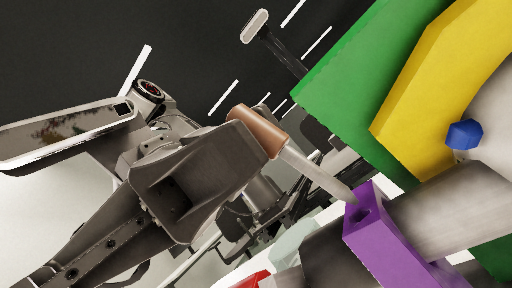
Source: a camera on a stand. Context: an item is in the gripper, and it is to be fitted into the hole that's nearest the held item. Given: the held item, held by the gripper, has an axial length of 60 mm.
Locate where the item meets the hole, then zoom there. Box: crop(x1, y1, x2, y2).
crop(280, 130, 390, 240)
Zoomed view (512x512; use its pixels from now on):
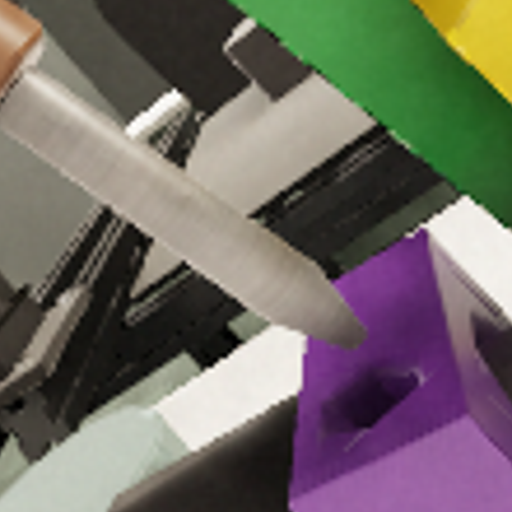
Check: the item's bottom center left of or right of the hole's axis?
right
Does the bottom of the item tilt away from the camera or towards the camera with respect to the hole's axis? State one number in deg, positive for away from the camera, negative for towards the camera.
0
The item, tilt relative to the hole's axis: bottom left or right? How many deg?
14° right
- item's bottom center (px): (360, 341)
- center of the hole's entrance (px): (369, 392)
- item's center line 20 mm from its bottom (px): (145, 188)
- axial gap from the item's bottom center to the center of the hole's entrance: 2.4 mm
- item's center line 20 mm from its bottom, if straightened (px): (186, 146)
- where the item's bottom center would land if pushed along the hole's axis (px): (382, 365)
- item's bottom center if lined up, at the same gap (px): (346, 367)
